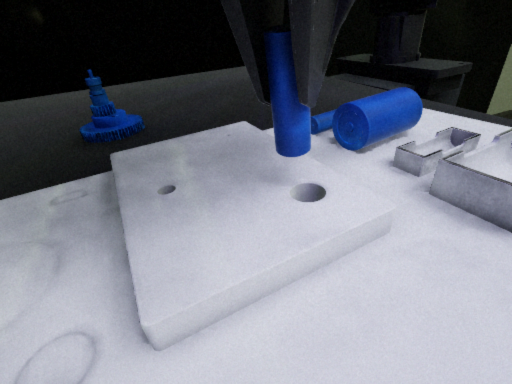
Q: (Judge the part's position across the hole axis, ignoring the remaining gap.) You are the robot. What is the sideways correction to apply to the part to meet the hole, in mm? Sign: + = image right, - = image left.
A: +6.6 mm
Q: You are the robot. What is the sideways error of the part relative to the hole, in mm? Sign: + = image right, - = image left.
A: -6.6 mm
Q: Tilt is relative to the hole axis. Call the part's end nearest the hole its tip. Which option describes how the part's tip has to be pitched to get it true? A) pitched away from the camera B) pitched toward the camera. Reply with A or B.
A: B
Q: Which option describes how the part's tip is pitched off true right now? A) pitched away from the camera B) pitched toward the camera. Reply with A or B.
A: A
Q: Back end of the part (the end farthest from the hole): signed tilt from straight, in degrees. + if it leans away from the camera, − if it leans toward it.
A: -5°
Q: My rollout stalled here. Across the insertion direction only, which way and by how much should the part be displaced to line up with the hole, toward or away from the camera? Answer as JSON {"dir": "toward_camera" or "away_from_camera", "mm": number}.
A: {"dir": "toward_camera", "mm": 6.0}
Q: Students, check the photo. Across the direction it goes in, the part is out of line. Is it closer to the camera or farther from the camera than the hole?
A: Farther
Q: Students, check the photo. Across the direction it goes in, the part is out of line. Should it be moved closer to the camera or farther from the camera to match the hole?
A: Closer
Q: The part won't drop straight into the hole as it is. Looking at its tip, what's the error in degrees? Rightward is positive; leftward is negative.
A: +2°
